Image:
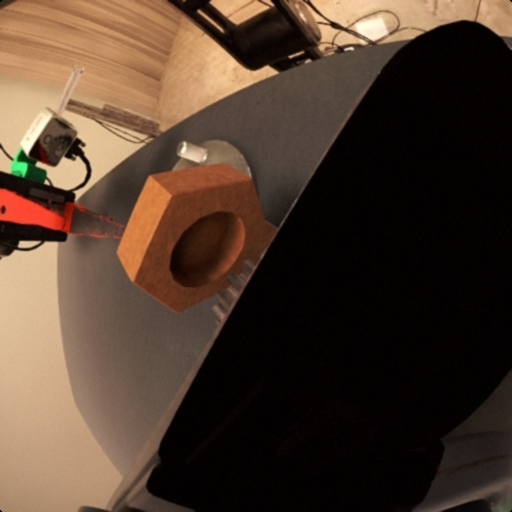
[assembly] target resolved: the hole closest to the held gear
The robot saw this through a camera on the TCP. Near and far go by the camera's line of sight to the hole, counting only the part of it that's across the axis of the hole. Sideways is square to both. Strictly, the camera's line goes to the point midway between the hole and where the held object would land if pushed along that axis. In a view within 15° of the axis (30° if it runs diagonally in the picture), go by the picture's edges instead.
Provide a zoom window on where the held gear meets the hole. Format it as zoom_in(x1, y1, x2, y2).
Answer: zoom_in(110, 150, 340, 380)
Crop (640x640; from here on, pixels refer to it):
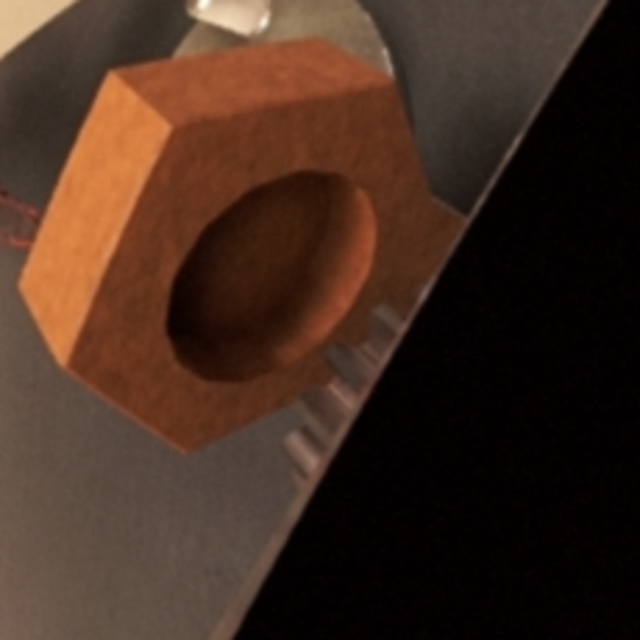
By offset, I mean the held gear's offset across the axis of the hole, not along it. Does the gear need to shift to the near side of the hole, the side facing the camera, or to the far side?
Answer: near
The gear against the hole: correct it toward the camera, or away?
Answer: toward the camera
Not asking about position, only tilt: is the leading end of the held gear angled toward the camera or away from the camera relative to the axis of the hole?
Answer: Away
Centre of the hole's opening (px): (278, 284)
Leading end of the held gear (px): (396, 393)
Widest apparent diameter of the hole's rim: 252 px
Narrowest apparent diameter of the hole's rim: 161 px
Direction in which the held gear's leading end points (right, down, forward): [-0.62, -0.52, 0.58]
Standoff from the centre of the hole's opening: 27.3 mm
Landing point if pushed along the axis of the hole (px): (296, 297)
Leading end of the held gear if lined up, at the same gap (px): (381, 383)
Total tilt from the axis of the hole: 5°
